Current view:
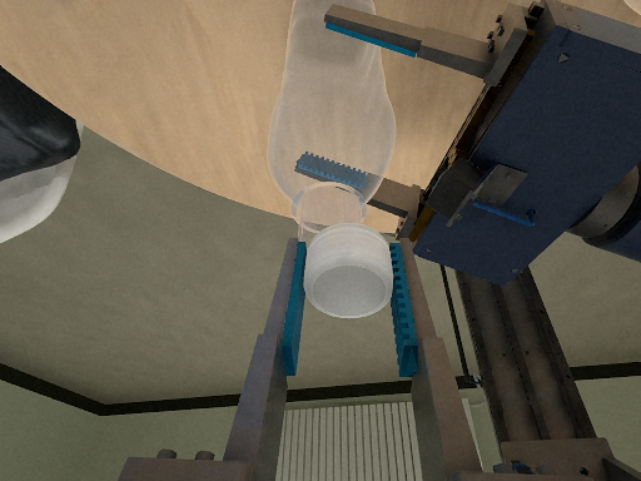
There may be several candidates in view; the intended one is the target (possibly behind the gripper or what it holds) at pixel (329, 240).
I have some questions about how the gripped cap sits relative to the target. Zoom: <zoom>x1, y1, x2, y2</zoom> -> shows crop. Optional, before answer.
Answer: <zoom>230, 160, 400, 330</zoom>
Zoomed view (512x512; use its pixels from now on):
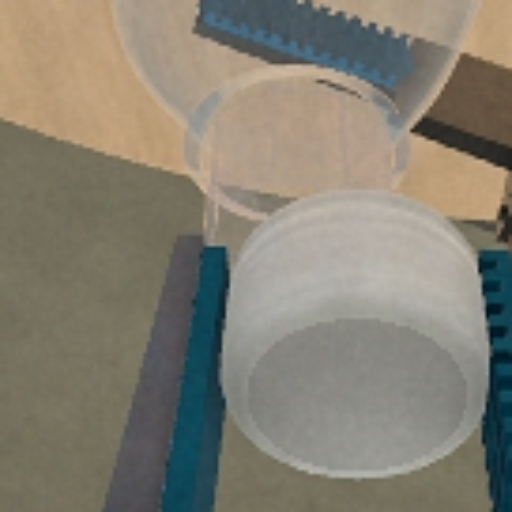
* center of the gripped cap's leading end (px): (355, 278)
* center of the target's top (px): (296, 242)
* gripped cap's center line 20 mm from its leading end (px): (356, 388)
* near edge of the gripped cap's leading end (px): (356, 181)
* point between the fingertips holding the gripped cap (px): (354, 290)
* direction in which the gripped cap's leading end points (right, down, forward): [0.05, -0.63, 0.77]
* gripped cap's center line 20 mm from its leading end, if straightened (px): (359, 409)
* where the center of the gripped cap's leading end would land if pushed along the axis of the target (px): (353, 237)
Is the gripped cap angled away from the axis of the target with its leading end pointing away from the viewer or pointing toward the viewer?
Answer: away
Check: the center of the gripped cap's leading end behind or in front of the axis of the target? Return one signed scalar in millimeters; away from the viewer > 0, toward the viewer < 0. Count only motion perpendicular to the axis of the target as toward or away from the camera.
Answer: -1.0
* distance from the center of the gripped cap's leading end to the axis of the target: 7.9 mm
